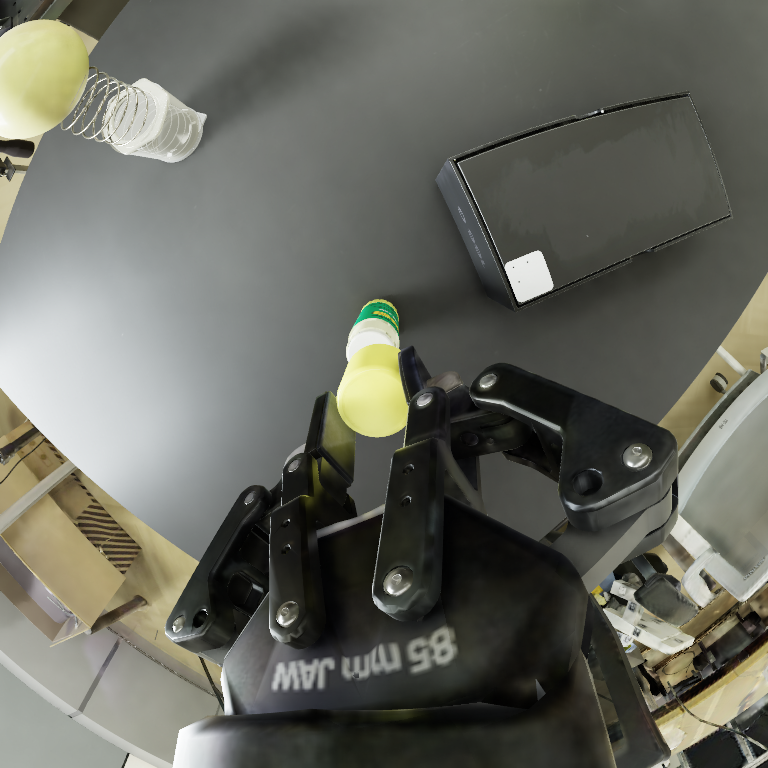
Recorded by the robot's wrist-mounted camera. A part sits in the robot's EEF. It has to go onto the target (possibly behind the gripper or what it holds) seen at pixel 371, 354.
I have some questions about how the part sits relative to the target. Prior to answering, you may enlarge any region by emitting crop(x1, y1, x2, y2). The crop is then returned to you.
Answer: crop(340, 310, 470, 440)
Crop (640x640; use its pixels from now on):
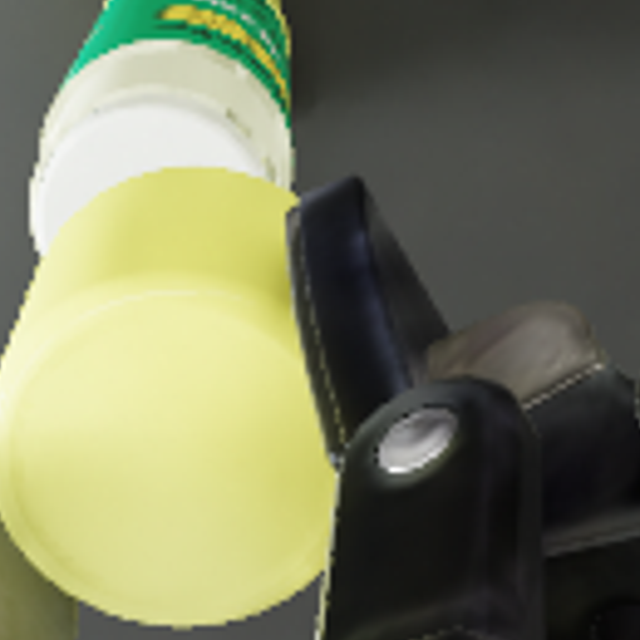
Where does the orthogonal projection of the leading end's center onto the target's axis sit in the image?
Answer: [134, 303]
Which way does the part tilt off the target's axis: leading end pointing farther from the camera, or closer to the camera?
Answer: Closer
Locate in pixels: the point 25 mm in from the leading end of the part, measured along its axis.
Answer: [178, 441]
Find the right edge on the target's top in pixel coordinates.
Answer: [271, 240]
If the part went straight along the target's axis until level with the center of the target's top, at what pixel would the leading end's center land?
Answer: [207, 242]
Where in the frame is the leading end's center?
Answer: [197, 327]
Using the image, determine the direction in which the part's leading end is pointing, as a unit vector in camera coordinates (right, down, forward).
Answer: [0.05, -0.38, 0.92]
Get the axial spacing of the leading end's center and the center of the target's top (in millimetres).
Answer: 28.3 mm
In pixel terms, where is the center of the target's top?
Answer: [152, 221]
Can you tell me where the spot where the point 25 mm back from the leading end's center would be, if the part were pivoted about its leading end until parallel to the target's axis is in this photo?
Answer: [186, 427]
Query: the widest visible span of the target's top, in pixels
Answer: 237 px
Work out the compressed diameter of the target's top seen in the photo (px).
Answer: 226 px
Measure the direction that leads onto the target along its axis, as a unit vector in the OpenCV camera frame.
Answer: [0.03, -0.33, 0.94]
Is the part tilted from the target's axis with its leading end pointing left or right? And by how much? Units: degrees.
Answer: Right, 1°
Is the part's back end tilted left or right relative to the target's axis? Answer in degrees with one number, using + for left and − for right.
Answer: 1
